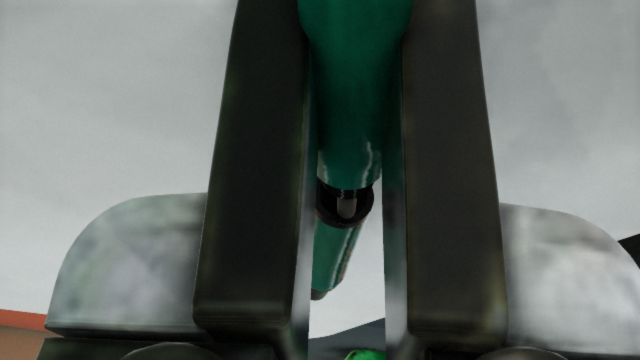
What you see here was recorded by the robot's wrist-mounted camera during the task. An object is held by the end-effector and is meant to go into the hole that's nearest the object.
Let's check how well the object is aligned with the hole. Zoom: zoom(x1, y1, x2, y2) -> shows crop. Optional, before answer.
zoom(260, 130, 430, 300)
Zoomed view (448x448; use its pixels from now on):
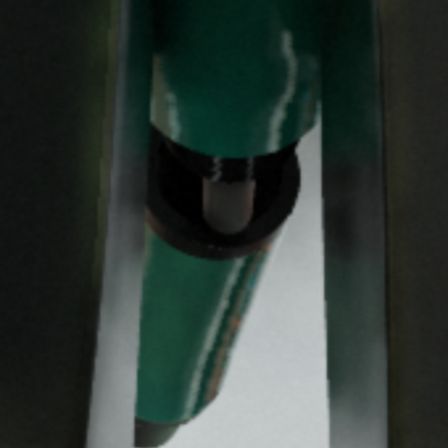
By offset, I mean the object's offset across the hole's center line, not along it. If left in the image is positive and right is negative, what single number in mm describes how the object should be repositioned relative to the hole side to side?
+1 mm
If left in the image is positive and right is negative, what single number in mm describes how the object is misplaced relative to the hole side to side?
-1 mm
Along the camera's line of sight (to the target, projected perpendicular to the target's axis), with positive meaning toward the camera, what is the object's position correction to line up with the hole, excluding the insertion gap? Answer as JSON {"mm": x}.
{"mm": -3}
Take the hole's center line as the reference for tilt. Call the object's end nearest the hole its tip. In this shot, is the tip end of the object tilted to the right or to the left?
It's tilted to the right.
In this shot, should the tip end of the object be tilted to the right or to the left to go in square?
It should be tilted to the left.
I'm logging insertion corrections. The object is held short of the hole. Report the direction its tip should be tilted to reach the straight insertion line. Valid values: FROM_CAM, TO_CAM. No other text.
TO_CAM
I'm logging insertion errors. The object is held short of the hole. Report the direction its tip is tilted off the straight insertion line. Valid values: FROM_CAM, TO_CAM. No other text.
FROM_CAM
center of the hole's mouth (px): [218, 170]
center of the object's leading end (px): [227, 210]
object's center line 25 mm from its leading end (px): [234, 41]
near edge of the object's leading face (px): [221, 232]
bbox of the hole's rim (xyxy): [155, 114, 281, 227]
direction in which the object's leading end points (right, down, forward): [0.03, 0.39, 0.92]
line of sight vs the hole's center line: 28°
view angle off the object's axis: 20°
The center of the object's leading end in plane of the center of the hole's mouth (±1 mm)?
yes
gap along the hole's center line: 0.1 cm
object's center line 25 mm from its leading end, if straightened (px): [294, 5]
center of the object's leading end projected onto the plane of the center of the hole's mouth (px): [226, 216]
